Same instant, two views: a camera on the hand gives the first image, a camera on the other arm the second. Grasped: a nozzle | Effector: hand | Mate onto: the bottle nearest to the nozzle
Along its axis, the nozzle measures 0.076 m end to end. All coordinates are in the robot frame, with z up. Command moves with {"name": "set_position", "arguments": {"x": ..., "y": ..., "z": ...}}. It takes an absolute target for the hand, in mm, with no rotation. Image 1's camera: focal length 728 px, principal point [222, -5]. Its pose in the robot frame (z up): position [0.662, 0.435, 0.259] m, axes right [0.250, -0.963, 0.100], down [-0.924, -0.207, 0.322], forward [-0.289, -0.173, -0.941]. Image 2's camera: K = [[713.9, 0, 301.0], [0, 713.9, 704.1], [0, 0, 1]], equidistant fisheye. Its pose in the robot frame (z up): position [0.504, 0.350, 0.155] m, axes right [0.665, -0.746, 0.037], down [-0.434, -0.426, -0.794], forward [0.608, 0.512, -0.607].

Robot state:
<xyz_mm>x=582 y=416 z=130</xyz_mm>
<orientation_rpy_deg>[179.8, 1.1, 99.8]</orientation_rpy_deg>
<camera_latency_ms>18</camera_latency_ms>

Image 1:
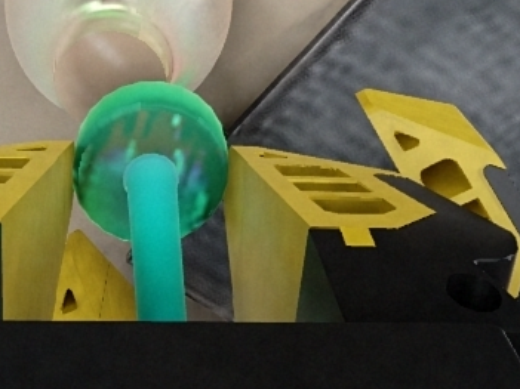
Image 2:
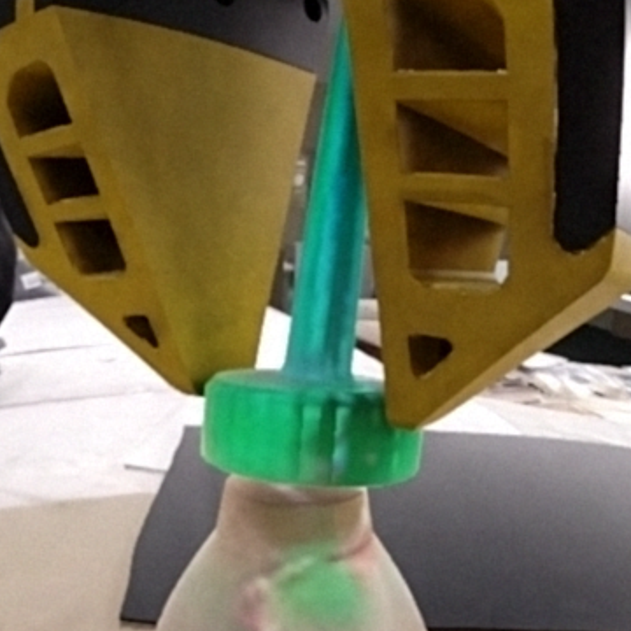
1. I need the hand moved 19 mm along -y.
{"name": "set_position", "arguments": {"x": 582, "y": 397, "z": 130}}

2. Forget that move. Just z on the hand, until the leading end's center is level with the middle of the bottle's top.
{"name": "set_position", "arguments": {"x": 582, "y": 416, "z": 121}}
